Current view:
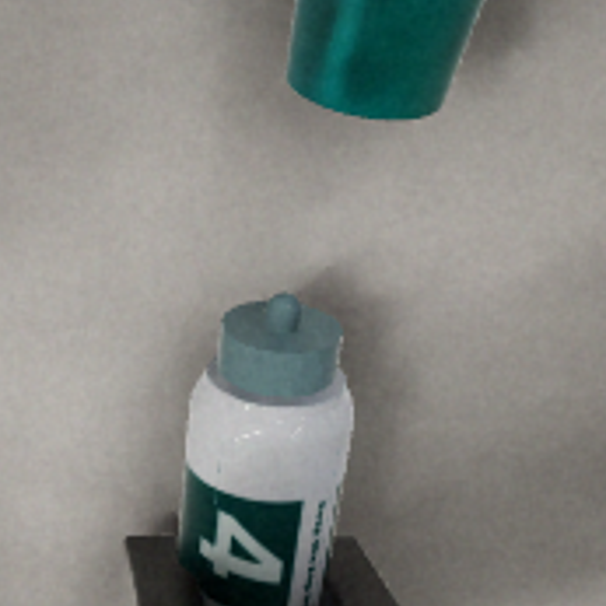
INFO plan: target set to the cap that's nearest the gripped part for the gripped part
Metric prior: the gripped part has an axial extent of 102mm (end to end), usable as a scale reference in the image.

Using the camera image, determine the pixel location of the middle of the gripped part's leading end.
(285, 293)
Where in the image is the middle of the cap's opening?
(363, 88)
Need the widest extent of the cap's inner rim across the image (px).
147
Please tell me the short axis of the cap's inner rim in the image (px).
53
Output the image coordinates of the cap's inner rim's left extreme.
(292, 74)
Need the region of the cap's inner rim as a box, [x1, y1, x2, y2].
[293, 60, 436, 118]
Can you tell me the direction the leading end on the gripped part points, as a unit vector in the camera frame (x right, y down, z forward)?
[0.01, -0.85, -0.53]
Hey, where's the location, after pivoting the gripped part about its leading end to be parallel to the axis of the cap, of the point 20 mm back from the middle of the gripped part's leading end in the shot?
(247, 448)
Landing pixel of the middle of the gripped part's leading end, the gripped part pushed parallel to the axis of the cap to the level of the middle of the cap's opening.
(337, 83)
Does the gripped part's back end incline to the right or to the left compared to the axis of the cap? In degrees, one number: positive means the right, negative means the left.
+6
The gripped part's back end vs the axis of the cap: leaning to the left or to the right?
Right
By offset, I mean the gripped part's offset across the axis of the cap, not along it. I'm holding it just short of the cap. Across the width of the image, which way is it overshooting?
To the left.
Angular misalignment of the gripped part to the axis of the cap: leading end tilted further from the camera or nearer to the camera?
Further
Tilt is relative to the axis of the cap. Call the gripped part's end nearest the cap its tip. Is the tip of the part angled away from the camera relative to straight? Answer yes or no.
yes
